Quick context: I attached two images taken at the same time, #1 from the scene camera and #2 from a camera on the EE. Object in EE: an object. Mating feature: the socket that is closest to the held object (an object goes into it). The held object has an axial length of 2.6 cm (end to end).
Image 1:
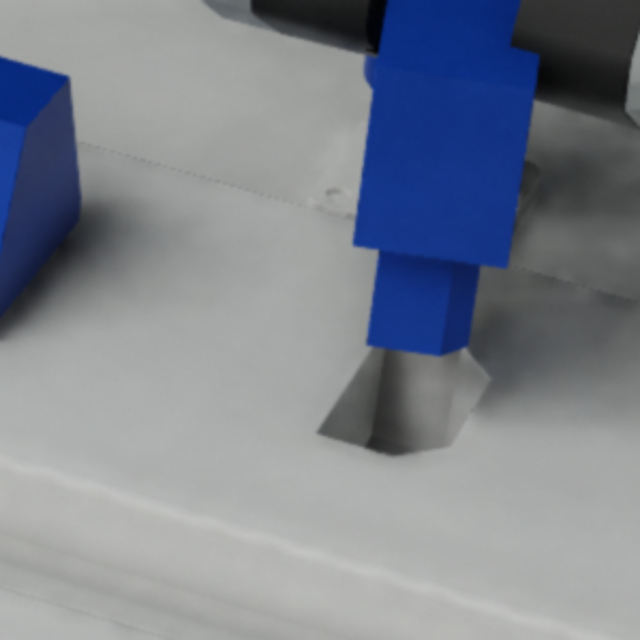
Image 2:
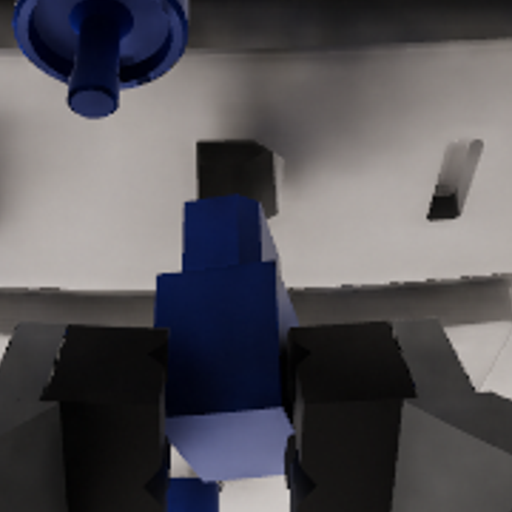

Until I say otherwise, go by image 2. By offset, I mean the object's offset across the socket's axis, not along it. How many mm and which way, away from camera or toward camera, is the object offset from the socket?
1.5 mm toward the camera.
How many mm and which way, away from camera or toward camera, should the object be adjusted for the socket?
1.5 mm away from the camera.
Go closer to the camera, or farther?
Farther.
